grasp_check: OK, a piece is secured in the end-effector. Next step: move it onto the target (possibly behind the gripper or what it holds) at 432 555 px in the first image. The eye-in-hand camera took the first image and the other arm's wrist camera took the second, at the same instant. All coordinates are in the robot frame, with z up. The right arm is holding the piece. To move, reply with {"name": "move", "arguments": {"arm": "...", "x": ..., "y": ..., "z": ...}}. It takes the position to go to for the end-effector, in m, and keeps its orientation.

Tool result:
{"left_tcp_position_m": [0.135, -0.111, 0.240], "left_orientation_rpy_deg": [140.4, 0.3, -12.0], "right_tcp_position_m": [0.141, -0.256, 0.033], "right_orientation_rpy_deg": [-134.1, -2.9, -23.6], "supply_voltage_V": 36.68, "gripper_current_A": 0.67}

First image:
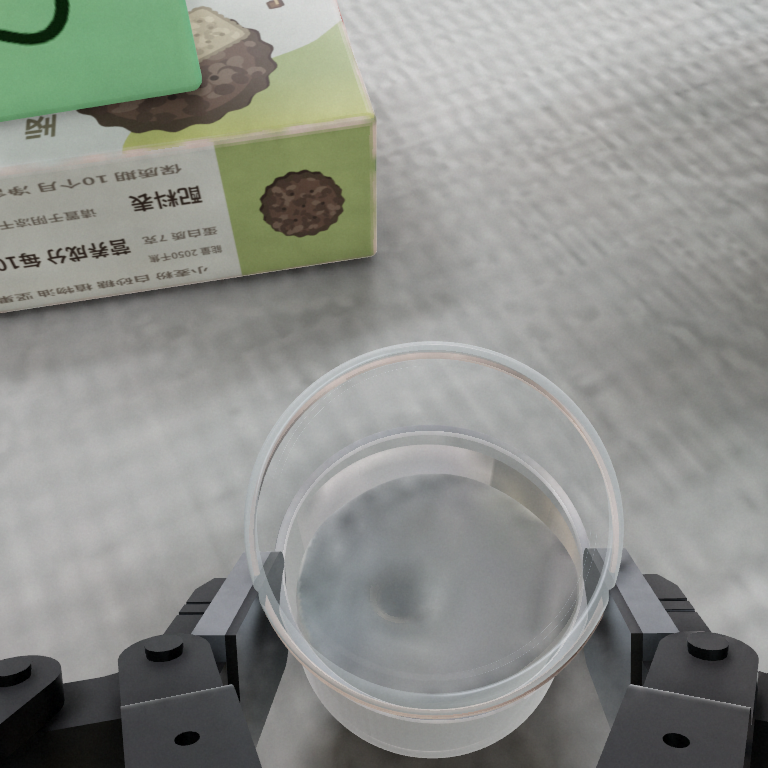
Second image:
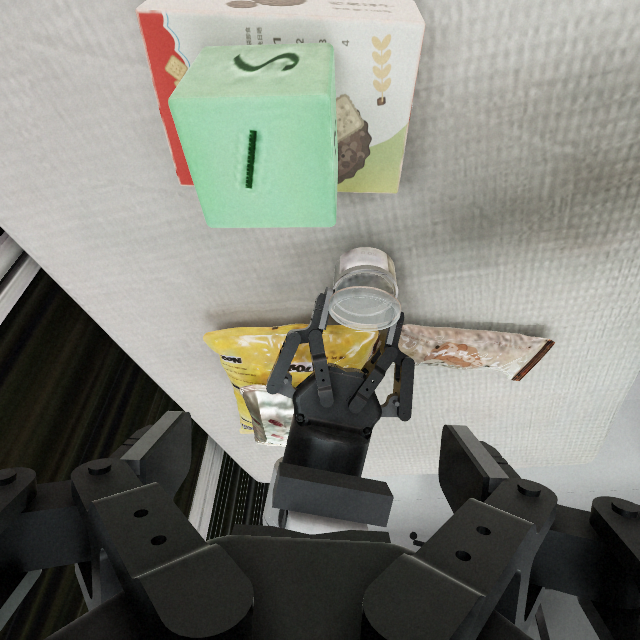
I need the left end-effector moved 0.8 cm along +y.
{"name": "move", "arguments": {"arm": "left", "x": 0.135, "y": -0.103, "z": 0.240}}
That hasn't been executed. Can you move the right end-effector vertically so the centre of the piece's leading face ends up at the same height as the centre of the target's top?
{"name": "move", "arguments": {"arm": "right", "x": 0.141, "y": -0.256, "z": 0.019}}
